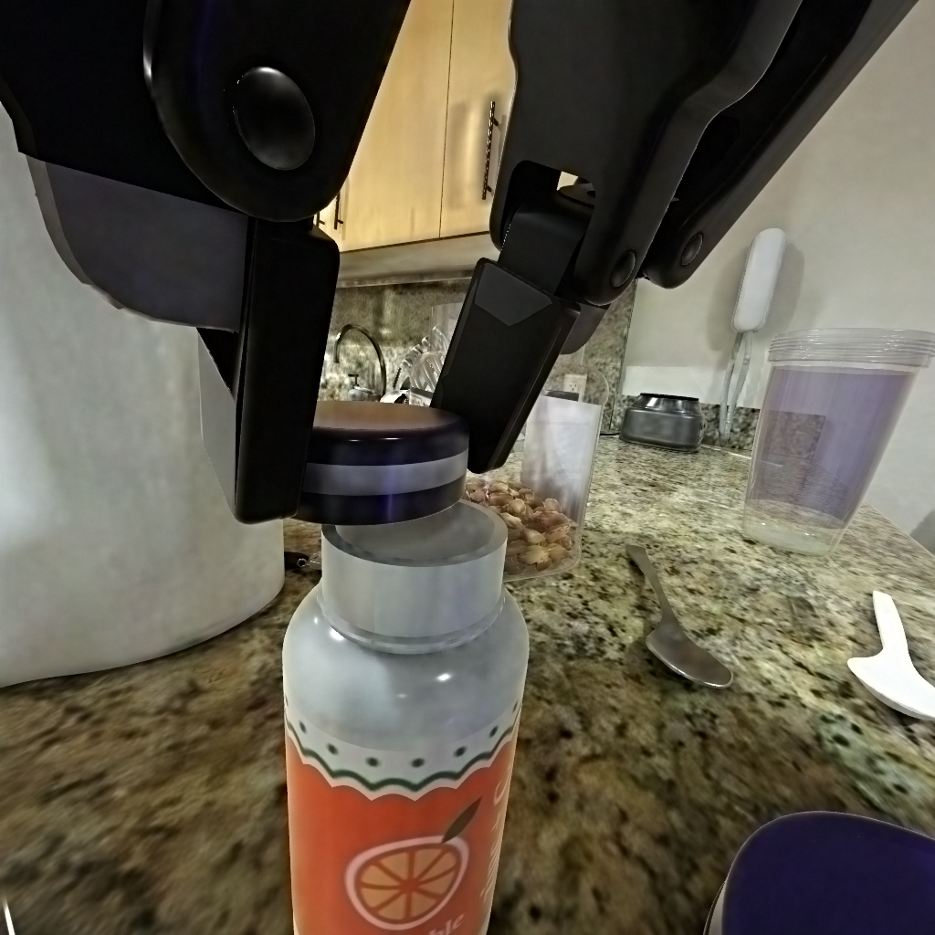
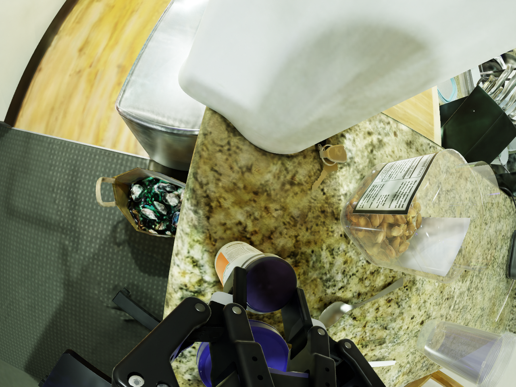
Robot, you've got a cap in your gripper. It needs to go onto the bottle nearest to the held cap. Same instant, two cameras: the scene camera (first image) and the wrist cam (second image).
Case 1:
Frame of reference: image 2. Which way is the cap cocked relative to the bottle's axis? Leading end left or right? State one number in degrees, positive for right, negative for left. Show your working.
Leading end at [263, 280]
10 mm back along its center line: [267, 284]
If it were straight, that would be at [268, 284]
The difference has a component of 0.4 px left
At about 1.43 px/mm, that's 0.4 / 1.43 = 0.3 mm
Its tail end leans asin(0.3 / 10) = 2° that way, so its leading end points right
So: +2

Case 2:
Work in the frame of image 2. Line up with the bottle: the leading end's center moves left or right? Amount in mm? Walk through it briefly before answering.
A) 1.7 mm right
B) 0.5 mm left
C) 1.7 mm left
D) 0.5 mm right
Leading end at [263, 280], bottle at [263, 292]
Gap along the axis ≈ 5.7 mm
Pushed straight on, it lands at [261, 278]
Its miss has a component of 2.2 px left
Scale that way ≈ 1.31 px/mm
Offset = 2.2 / 1.31 = 1.7 mm
So: A

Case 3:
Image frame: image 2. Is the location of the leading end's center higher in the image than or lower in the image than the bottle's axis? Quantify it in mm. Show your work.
Leading end at [263, 280], bottle at [263, 292]
Gap along the axis ≈ 5.7 mm
Pushed straight on, it lands at [261, 278]
Its miss has a component of 14.3 px up in the image
Scale that way ≈ 1.27 px/mm
Offset = 14.3 / 1.27 = 11.3 mm
So: Higher, 11.3 mm
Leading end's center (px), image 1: [366, 485]
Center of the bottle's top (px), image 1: [417, 521]
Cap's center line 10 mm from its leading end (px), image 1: [366, 436]
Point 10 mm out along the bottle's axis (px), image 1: [420, 472]
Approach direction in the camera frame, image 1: [-0.08, 0.97, 0.25]
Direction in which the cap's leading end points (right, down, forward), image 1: [-0.07, 0.96, 0.27]
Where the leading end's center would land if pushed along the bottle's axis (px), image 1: [365, 511]
